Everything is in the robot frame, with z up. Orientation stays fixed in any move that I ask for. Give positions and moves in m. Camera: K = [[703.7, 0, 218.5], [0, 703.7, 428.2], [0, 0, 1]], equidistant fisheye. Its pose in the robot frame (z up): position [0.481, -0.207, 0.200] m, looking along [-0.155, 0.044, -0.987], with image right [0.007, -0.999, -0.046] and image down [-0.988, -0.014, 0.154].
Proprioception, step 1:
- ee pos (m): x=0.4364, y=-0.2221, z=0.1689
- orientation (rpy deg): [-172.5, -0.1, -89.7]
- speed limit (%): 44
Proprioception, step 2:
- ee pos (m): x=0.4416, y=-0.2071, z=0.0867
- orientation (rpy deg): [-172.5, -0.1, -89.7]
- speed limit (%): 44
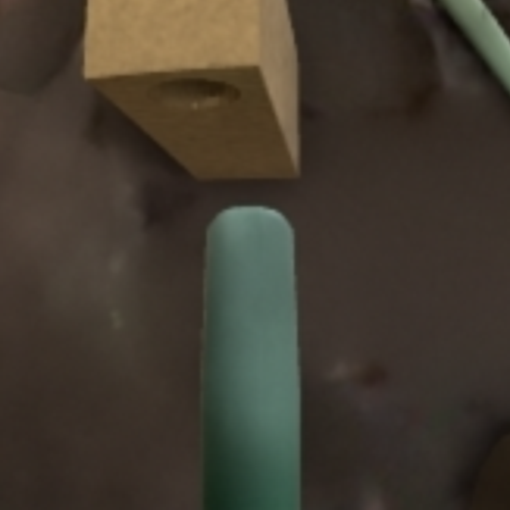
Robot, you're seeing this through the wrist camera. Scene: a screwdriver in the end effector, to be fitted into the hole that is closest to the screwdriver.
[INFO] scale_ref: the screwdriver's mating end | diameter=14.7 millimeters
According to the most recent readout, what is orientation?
[-172.5, -0.1, -89.7]
